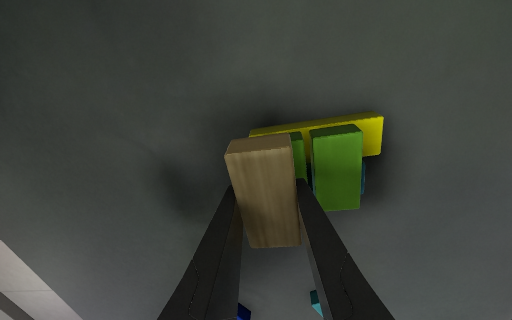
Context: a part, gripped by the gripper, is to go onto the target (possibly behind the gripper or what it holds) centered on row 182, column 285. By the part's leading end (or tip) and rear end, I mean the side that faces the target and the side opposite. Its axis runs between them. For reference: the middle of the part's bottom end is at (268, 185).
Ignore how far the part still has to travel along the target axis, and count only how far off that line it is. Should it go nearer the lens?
No

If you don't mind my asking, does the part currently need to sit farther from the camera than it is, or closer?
farther

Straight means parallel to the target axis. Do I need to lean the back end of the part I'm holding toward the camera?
Yes.

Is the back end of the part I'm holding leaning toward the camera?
No.
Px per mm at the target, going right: 1.6
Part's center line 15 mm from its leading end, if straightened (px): (267, 204)
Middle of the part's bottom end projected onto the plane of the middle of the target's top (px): (270, 162)
